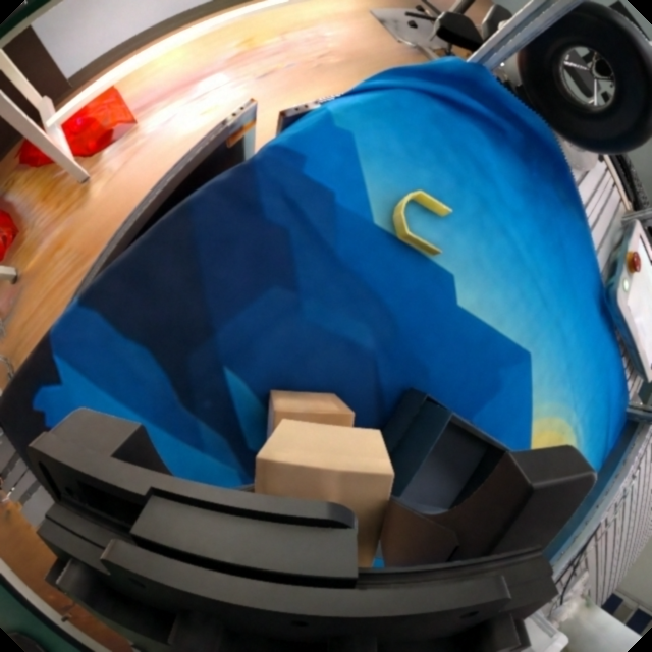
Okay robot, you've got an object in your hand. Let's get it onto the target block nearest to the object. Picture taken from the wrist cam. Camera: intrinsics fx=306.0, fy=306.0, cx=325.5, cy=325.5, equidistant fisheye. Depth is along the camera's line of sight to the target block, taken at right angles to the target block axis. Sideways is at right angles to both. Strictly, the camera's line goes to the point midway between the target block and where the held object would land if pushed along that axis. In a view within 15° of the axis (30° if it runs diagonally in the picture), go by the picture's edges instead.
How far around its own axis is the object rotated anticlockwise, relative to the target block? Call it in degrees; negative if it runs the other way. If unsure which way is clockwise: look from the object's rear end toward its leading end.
-1
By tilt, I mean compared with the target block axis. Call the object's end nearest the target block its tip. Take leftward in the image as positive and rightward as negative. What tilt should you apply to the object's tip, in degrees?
14°
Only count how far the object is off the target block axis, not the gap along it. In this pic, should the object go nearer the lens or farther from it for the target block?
Farther
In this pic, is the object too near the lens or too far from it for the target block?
Too near
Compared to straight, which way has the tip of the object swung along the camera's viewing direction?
Away from the camera
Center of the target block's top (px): (312, 448)
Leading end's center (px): (325, 468)
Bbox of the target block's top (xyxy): [269, 409, 355, 481]
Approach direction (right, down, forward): [-0.23, -0.03, 0.97]
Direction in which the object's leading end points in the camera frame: [0.06, 0.01, 1.00]
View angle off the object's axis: 26°
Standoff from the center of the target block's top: 40 mm
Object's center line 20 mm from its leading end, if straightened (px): (333, 484)
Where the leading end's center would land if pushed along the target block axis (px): (313, 444)
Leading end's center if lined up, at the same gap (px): (323, 473)
